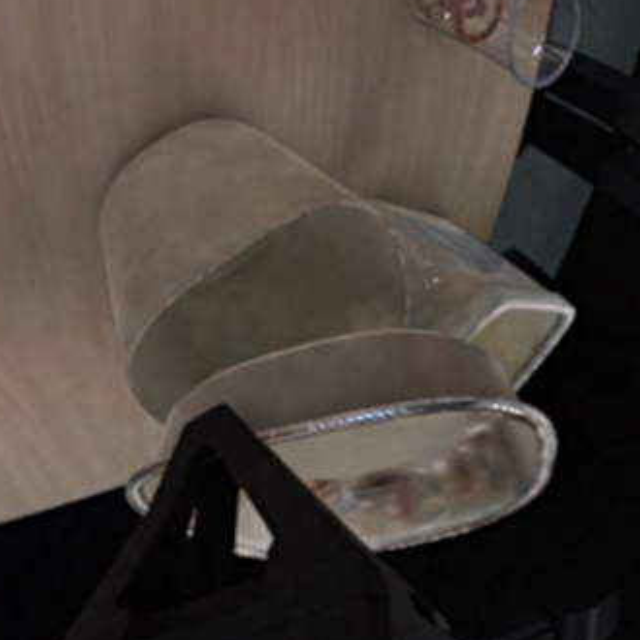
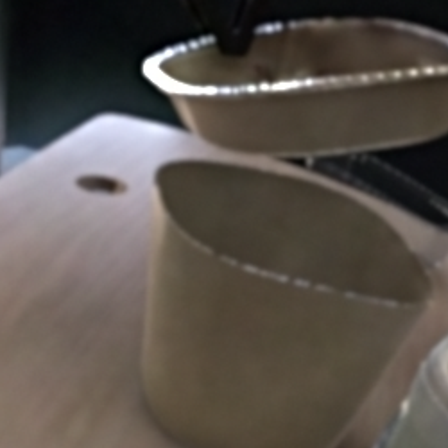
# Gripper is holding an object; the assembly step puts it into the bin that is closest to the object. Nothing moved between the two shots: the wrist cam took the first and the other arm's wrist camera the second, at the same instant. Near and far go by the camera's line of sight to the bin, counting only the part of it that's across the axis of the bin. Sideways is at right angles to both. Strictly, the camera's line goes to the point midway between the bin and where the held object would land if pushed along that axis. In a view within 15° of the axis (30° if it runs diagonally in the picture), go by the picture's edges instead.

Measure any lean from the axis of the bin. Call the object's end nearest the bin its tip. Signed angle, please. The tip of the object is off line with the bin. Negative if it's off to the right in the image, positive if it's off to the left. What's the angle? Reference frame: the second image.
-24.4°

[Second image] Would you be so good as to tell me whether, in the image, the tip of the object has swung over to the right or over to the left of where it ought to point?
It has swung 24.4° over to the right.

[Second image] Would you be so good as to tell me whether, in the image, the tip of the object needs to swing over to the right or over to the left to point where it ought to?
It needs to swing 24.4° over to the left.

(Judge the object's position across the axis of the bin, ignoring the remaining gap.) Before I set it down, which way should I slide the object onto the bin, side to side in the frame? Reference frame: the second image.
Right

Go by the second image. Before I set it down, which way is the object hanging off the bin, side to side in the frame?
Left

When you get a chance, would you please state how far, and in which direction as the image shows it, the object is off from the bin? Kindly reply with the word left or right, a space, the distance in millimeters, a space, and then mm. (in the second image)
left 3.6 mm

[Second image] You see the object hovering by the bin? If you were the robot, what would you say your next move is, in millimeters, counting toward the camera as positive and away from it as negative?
+12.2 mm
